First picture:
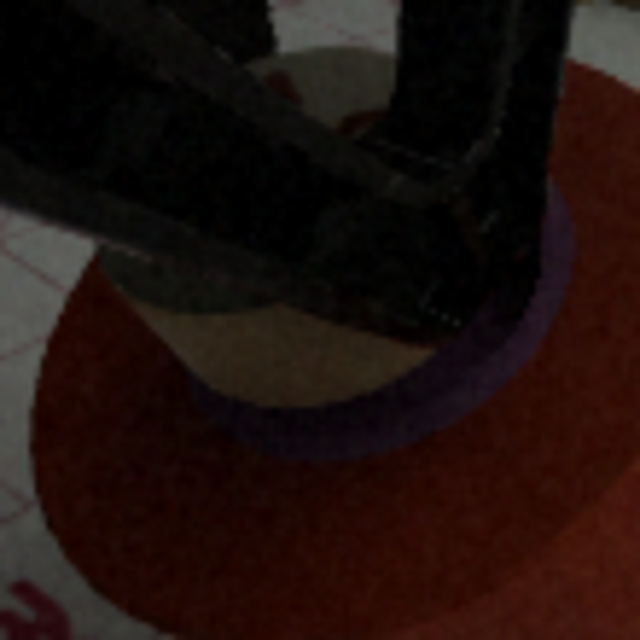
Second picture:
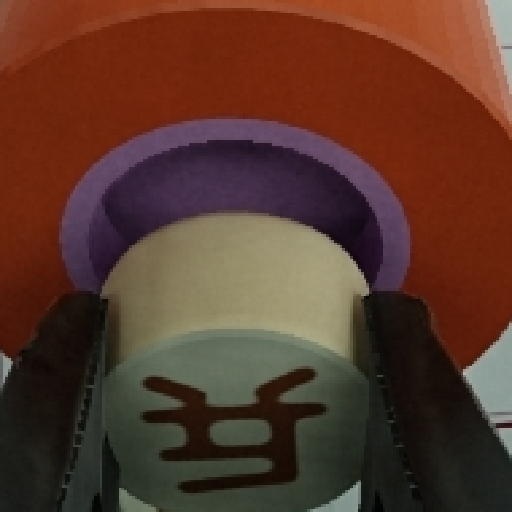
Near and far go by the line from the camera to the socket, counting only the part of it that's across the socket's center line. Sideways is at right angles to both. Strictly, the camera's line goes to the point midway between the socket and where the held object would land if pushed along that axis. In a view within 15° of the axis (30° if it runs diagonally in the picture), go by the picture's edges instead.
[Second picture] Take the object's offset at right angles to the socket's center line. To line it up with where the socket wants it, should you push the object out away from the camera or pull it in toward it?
Pull in
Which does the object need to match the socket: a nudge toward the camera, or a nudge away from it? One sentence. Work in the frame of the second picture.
It needs a nudge toward the camera.
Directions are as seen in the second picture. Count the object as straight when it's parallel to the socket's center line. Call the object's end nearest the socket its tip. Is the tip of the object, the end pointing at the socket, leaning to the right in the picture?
No
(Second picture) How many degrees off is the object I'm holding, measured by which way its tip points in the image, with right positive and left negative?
-2°
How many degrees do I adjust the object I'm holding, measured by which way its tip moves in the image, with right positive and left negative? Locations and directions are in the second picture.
2°
